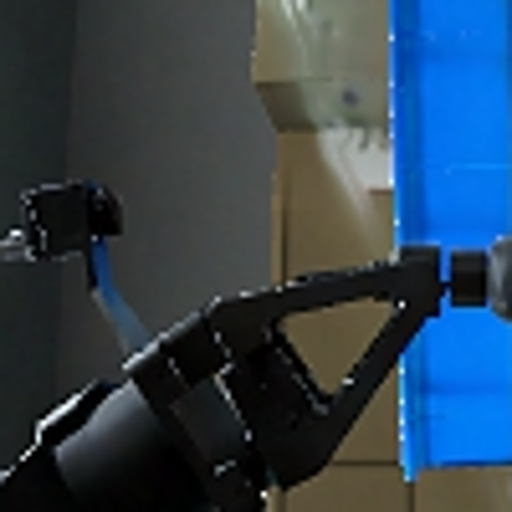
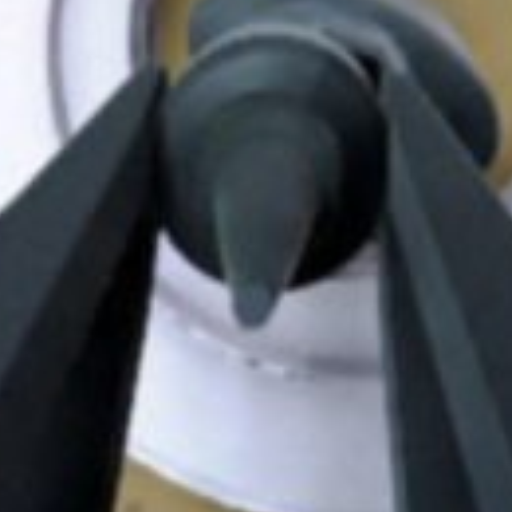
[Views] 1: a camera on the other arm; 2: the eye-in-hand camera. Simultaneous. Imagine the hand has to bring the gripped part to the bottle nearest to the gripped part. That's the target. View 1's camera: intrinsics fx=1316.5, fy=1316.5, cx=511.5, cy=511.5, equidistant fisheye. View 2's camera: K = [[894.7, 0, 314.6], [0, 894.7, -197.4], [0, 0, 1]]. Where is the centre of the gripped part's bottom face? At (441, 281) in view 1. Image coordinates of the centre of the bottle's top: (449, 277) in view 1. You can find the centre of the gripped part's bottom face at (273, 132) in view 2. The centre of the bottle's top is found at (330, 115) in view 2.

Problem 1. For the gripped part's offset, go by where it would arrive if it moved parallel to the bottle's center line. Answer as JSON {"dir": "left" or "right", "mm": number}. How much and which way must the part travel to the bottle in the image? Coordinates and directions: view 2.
{"dir": "right", "mm": 6.7}
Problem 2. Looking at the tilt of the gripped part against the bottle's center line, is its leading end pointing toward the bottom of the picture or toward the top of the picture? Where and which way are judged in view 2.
down
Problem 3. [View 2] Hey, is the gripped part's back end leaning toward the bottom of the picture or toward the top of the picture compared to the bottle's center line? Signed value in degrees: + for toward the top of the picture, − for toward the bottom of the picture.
2
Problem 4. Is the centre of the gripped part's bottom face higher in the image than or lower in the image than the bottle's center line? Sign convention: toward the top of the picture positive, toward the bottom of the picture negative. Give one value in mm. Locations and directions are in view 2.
-1.4
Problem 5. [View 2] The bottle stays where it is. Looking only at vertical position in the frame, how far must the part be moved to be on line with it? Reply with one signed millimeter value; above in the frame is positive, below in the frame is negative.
+1.4 mm
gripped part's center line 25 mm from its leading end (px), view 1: (370, 279)
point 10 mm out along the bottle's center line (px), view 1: (420, 277)
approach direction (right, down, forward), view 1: [1.00, 0.00, -0.01]
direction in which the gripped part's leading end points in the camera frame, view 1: [1.00, 0.02, 0.09]
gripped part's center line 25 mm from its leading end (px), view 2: (266, 189)
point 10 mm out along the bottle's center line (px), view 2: (325, 135)
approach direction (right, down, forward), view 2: [0.08, 0.12, 0.99]
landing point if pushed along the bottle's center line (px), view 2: (276, 125)
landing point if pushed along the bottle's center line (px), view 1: (450, 281)
